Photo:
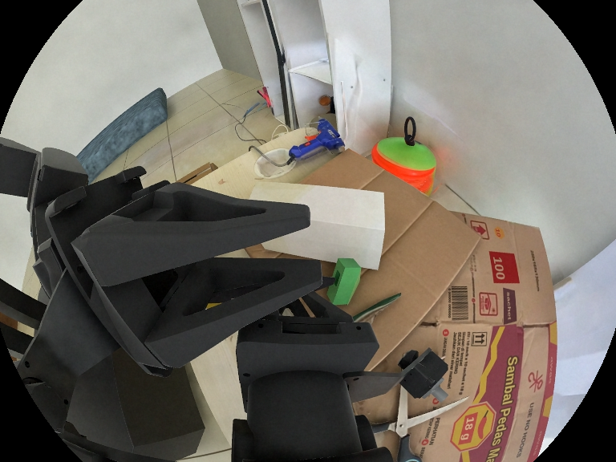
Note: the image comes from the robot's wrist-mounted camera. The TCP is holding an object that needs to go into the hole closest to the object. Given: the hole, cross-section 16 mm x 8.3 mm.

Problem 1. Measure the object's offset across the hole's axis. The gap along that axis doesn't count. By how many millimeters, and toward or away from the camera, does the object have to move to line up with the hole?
4 mm away from the camera.

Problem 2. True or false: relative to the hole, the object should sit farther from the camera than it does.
True

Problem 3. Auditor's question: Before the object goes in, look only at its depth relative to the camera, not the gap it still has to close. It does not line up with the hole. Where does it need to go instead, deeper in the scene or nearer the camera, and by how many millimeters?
Deeper in the scene, 4 mm

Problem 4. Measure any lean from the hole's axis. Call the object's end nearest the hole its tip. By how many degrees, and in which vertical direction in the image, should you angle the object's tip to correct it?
6.6° down

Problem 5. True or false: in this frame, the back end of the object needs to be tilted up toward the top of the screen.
True

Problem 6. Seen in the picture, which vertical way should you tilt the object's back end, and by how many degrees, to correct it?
Up, 6.6°

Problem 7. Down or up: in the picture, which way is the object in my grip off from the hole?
down

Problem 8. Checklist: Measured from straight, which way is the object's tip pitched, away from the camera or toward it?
The tip is pitched 3.0° away from the camera.

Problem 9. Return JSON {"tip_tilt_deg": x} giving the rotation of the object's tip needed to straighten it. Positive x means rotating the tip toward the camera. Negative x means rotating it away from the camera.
{"tip_tilt_deg": 3.0}

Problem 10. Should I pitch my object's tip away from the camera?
No.
